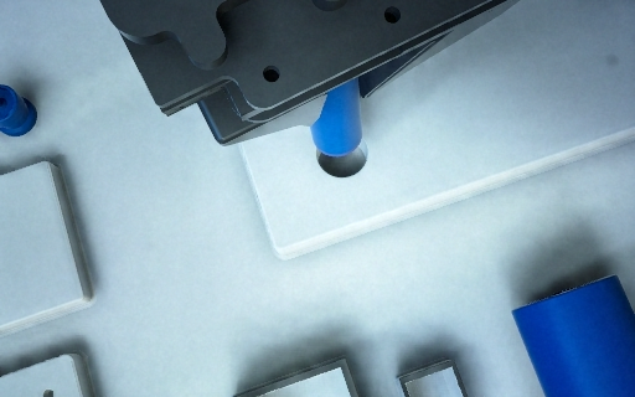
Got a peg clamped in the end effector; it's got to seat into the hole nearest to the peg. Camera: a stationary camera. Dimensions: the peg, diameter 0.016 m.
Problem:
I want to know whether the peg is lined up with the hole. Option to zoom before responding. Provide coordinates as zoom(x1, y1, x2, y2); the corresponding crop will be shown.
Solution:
zoom(250, 80, 410, 240)
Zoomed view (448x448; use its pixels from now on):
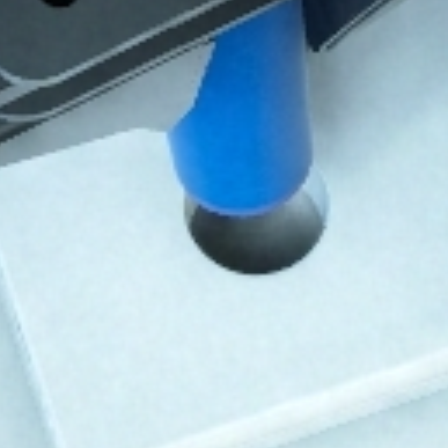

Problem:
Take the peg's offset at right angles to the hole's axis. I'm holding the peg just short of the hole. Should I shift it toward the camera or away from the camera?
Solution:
I should shift it toward the camera.

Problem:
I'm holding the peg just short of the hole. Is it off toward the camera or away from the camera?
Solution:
It's off away from the camera.

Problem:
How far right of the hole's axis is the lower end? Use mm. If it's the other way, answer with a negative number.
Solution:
-1.4

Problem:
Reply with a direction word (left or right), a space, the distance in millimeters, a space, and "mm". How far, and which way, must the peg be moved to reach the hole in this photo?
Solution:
right 1.4 mm

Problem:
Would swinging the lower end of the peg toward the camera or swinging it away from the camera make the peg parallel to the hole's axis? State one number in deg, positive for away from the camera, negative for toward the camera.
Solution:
+7.1
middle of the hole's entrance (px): (256, 204)
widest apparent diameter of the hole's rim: 143 px
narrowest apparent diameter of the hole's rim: 136 px
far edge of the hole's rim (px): (254, 136)
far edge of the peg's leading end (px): (242, 90)
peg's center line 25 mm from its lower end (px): (226, 49)
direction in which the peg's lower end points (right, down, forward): [0.09, 0.34, 0.94]
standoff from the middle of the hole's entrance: 8.0 mm
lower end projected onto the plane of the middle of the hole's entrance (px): (243, 174)
